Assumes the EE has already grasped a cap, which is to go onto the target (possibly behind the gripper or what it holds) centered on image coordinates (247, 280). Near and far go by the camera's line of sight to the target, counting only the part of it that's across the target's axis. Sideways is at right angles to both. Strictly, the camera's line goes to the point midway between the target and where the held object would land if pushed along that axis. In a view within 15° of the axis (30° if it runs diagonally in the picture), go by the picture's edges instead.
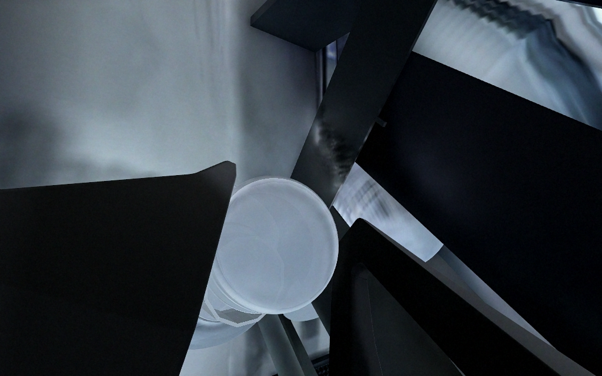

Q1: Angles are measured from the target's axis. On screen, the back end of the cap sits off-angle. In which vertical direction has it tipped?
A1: Up
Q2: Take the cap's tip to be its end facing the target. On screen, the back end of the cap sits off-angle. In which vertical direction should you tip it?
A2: Down
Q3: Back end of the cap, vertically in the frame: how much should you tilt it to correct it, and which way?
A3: 6.3°, down
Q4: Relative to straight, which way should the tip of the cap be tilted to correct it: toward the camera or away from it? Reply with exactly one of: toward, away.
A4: toward
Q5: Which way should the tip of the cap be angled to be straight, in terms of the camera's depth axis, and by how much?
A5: Toward the camera, 15.3°
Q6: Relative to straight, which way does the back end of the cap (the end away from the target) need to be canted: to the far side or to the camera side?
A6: Far side
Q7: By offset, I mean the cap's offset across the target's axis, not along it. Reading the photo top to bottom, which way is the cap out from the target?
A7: Toward the top
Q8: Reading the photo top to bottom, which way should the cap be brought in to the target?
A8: Toward the bottom
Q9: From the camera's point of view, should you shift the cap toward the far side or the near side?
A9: The far side
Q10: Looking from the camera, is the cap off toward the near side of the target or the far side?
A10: Near side
